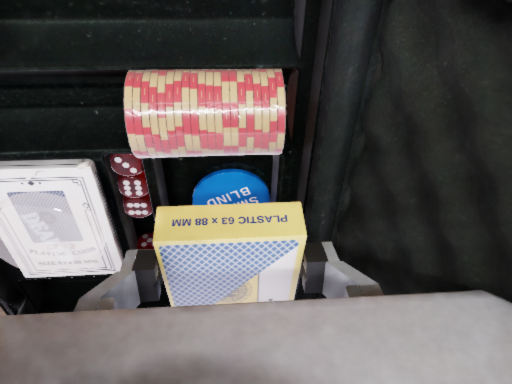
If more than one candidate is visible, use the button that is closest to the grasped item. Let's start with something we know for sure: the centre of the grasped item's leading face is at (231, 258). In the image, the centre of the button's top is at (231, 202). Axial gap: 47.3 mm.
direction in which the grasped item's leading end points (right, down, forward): [-0.07, -0.74, 0.67]
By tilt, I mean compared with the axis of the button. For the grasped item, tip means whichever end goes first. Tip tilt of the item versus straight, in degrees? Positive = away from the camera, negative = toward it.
-6°
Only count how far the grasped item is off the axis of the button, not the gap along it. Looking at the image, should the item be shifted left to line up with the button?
No
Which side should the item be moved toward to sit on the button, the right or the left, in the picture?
right
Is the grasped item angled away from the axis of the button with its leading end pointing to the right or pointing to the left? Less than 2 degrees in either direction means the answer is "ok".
ok
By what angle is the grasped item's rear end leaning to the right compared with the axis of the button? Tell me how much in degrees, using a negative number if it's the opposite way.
0
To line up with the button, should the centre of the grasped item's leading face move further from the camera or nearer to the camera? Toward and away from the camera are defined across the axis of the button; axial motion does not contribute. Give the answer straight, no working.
further
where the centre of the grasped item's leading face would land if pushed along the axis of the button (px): (229, 197)
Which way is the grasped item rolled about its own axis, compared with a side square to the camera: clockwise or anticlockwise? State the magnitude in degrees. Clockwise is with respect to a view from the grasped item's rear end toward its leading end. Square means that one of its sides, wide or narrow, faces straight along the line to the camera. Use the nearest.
0 degrees
